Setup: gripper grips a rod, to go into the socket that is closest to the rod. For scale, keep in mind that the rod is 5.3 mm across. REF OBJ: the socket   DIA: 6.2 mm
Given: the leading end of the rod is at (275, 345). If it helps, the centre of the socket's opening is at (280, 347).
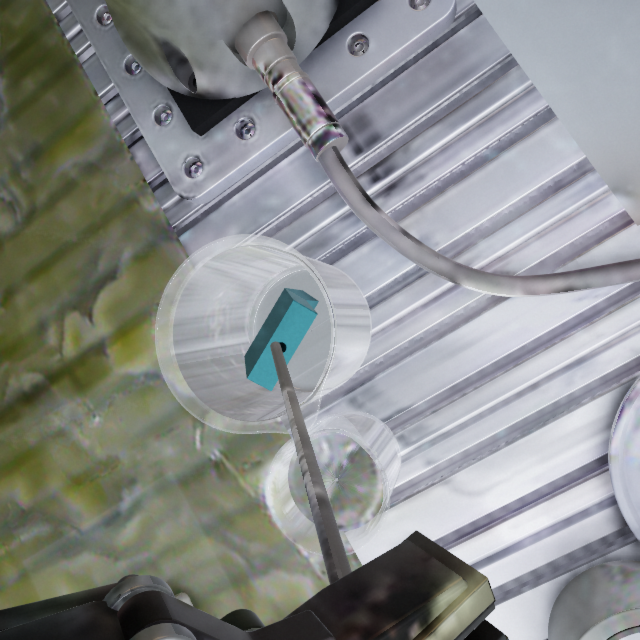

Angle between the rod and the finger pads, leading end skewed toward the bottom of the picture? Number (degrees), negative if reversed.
1
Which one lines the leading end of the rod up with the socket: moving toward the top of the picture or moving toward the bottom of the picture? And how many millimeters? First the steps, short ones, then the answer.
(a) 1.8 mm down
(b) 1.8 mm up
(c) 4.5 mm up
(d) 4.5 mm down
Leading end at (275, 345), socket at (280, 347)
Gap along the axis ≈ 12.2 mm
Pushed straight in, it lands at (273, 339)
Its miss has a component of 8.1 px toward the top of the picture
Scale that way ≈ 1.8 px/mm
Offset = 8.1 / 1.8 = 4.5 mm
=> d
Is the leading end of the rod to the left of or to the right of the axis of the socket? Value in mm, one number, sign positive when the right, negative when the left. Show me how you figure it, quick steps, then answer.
Leading end at (275, 345), socket at (280, 347)
Gap along the axis ≈ 12.2 mm
Pushed straight in, it lands at (273, 339)
Its miss has a component of 7.6 px to the left
Scale that way ≈ 1.85 px/mm
Offset = 7.6 / 1.85 = 4.1 mm
=> -4.1
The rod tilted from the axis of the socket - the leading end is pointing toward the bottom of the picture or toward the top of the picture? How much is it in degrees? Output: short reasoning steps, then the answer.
Leading end at (275, 345)
50 mm back along its center line: (284, 378)
If it were straight, that would be at (284, 371)
The difference has a component of 6.4 px toward the bottom of the picture
At about 2.23 px/mm, that's 6.4 / 2.23 = 2.9 mm
Its back end leans asin(2.9 / 50) = 3° that way, so its leading end points toward the top of the picture
=> Up, 3°
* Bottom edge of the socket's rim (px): (280, 353)
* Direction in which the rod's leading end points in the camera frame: [-0.16, -0.24, 0.96]
